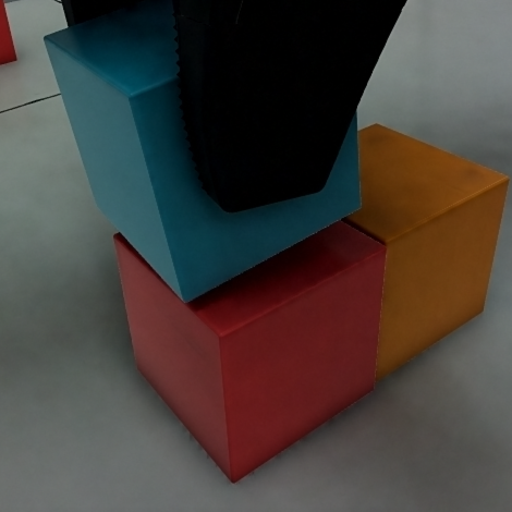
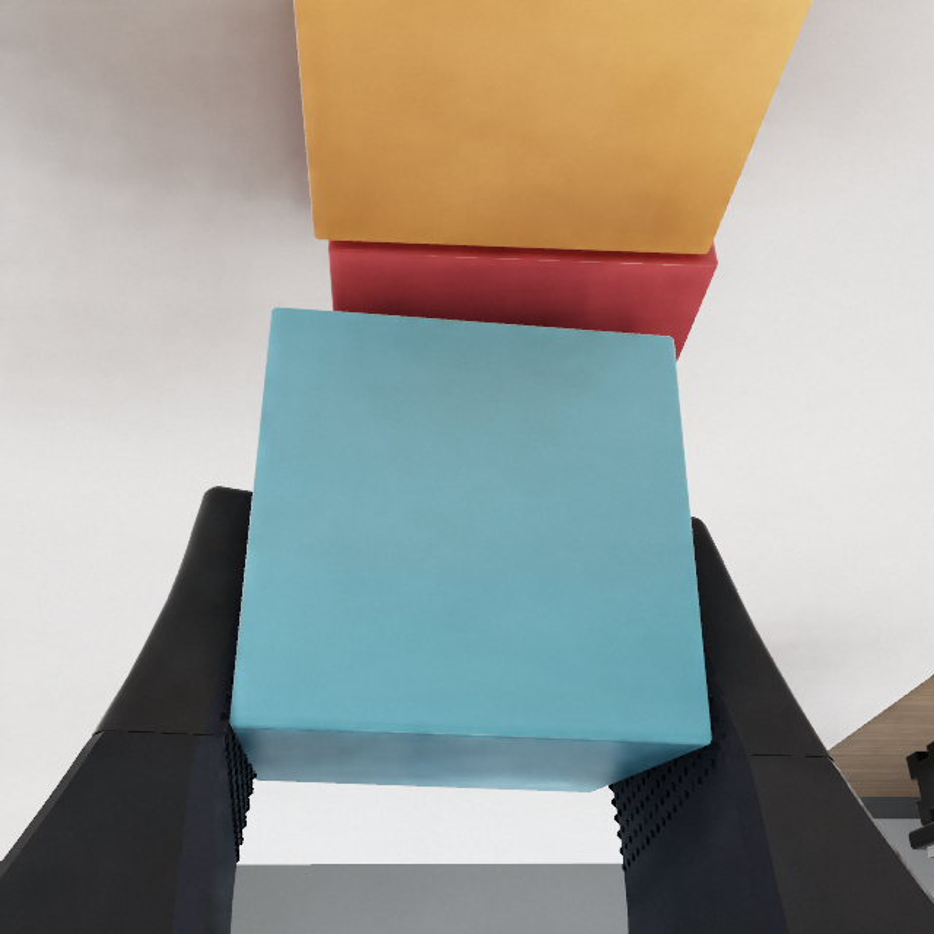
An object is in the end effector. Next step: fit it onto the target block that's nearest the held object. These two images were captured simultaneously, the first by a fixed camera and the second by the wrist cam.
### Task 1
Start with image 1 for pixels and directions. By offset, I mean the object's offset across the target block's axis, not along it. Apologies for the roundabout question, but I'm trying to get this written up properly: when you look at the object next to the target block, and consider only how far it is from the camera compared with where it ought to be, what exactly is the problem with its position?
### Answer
It's too far from the camera
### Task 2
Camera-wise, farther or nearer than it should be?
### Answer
Farther
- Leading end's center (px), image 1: (220, 208)
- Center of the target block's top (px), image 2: (506, 374)
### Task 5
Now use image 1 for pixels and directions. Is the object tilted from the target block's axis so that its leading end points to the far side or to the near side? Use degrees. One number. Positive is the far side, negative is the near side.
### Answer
3
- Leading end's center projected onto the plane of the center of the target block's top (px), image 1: (222, 227)
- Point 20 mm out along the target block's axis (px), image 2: (512, 525)
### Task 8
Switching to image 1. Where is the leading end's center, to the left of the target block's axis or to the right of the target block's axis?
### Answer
Left
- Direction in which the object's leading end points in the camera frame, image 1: [0.18, 0.82, 0.55]
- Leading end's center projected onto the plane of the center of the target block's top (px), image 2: (451, 376)
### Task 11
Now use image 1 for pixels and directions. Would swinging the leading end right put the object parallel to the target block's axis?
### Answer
No
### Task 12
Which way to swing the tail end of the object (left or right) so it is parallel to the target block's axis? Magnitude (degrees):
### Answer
6° right
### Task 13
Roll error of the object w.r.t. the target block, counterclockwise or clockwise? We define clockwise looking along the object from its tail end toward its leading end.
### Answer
Clockwise
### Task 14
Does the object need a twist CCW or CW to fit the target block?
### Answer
It needs a 4° twist CCW.
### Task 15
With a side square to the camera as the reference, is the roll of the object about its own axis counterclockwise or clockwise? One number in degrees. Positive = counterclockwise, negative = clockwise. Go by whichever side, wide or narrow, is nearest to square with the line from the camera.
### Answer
26
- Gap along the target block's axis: 4.9 mm
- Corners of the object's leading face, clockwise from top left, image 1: (96, 207), (246, 138), (362, 208), (185, 305)
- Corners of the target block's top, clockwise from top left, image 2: (324, 249), (722, 263), (639, 465), (342, 458)
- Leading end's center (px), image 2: (451, 411)
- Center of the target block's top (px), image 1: (243, 239)
